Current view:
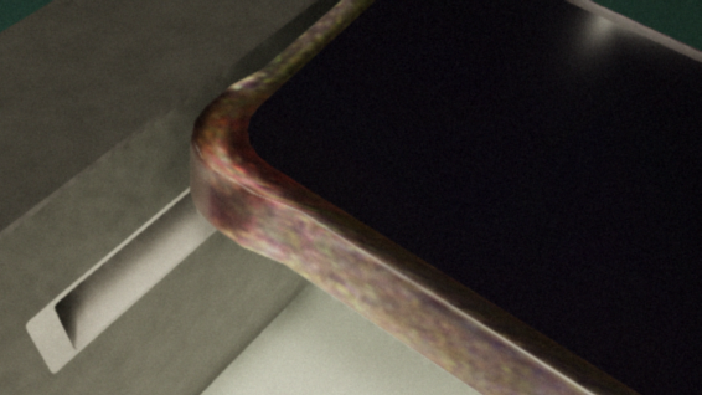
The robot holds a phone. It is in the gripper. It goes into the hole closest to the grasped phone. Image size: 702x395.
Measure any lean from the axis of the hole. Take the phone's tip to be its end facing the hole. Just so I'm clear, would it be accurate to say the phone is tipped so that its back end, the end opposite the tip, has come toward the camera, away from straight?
No

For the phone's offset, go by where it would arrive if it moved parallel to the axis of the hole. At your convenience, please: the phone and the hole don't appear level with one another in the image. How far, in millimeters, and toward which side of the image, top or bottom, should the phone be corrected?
Toward the bottom, 35.3 mm

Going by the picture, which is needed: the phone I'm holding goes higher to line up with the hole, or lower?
lower

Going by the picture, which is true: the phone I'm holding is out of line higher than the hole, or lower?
higher

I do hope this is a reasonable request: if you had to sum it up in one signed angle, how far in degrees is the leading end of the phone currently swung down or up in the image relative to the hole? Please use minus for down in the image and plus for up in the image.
+2°

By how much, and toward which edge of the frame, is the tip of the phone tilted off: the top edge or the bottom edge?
2° toward the top edge

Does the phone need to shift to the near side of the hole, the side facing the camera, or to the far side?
far

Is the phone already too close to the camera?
Yes
